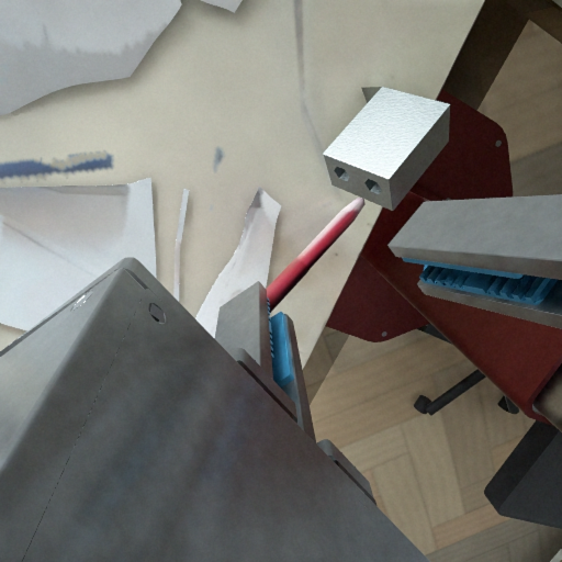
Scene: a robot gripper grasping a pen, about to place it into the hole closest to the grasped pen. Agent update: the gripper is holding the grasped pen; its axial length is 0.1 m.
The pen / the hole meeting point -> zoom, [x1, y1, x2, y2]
[320, 150, 430, 260]
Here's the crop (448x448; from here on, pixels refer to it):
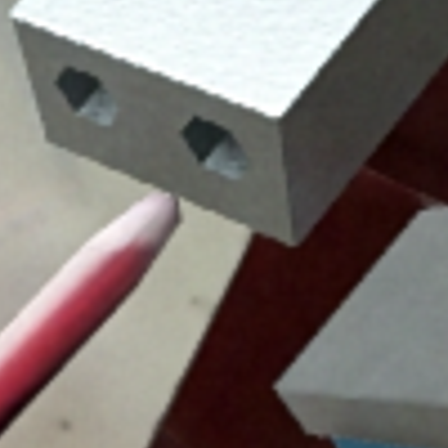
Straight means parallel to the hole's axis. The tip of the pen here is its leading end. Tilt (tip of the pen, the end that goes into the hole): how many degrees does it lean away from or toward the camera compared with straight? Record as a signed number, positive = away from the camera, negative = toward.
5°
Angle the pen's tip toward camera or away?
toward
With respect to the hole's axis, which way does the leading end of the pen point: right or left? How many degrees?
Right, 3°
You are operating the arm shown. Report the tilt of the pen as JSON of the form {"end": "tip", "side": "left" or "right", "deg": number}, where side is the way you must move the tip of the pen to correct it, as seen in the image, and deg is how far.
{"end": "tip", "side": "left", "deg": 3}
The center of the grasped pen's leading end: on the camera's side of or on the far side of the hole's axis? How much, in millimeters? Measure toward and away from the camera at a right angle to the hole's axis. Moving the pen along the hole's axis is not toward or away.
Camera's side, 0.2 mm
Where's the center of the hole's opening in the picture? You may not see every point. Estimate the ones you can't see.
[215, 147]
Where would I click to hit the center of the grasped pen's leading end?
[177, 196]
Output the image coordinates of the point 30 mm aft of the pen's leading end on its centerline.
[32, 352]
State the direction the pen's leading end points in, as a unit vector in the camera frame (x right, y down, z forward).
[0.65, -0.69, 0.31]
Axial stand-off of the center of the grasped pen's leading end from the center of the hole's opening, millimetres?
8.8 mm
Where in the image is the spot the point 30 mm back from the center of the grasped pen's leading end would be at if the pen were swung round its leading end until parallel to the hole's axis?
[36, 366]
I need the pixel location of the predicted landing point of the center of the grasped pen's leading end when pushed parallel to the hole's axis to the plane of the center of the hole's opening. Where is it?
[217, 148]
